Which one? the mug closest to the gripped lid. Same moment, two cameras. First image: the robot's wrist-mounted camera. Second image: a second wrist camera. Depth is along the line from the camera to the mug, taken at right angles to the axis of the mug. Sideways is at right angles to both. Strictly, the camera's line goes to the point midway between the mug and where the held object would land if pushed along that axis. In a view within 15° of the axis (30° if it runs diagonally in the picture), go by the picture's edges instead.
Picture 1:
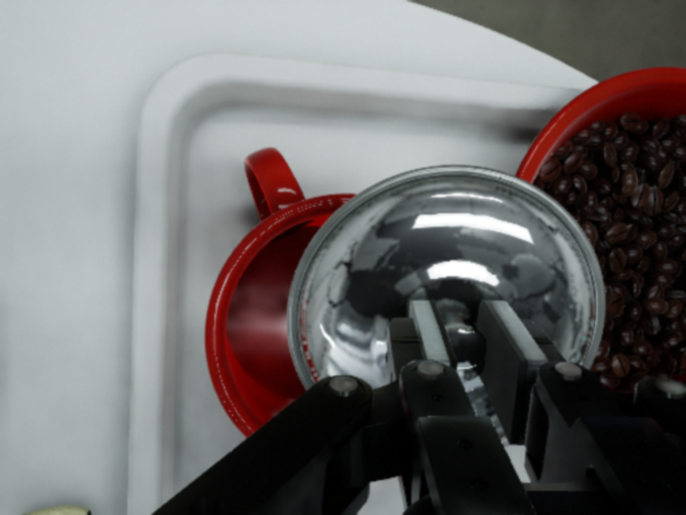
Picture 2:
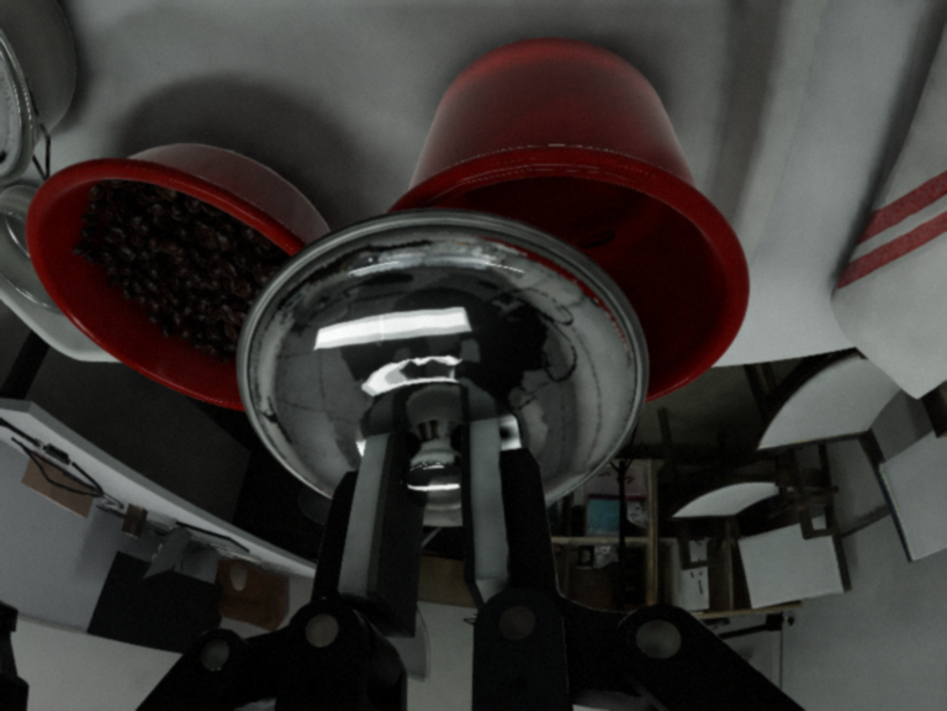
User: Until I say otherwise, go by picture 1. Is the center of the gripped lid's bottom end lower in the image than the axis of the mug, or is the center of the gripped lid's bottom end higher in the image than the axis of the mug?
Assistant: higher

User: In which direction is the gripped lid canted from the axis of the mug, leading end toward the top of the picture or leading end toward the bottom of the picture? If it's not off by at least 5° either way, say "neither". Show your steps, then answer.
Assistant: Leading end at (444, 321)
20 mm back along its center line: (457, 350)
If it were straight, that would be at (471, 328)
The difference has a component of 25.7 px toward the bottom of the picture
At about 3.71 px/mm, that's 25.7 / 3.71 = 6.9 mm
Its back end leans asin(6.9 / 20) = 20° that way, so its leading end points toward the top of the picture
So: up

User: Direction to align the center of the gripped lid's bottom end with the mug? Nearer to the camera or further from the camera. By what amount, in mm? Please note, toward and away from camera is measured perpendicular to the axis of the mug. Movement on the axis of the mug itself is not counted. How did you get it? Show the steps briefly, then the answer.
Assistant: Picture 1: leading end at (444, 321), mug at (350, 332)
Picture 2: leading end at (442, 406), mug at (553, 331)
Let g be the gap along the axis, d the offset away from picture 1's camera, and s the offset downward in picture 1
s ≈ -13.3 mm
In picture 1 it looks 23.4 mm out along the axis: 0.25 g + 0.96 d + 0.13 s = 23.4
In picture 2 it looks 17.4 mm out along the axis: 0.81 g - 0.18 d - 0.56 s = 17.4
Solving: g = 17.1 mm, d = 21.7 mm
So: 21.7 mm nearer

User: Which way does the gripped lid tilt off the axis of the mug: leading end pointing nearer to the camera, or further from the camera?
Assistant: further
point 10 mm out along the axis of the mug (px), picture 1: (358, 336)
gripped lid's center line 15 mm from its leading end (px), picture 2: (440, 456)
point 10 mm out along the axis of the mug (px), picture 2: (552, 368)
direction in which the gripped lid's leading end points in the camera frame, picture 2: [-0.03, -0.61, 0.79]
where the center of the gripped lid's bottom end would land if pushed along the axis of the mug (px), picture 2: (451, 344)
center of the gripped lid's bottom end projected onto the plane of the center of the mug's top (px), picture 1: (425, 316)
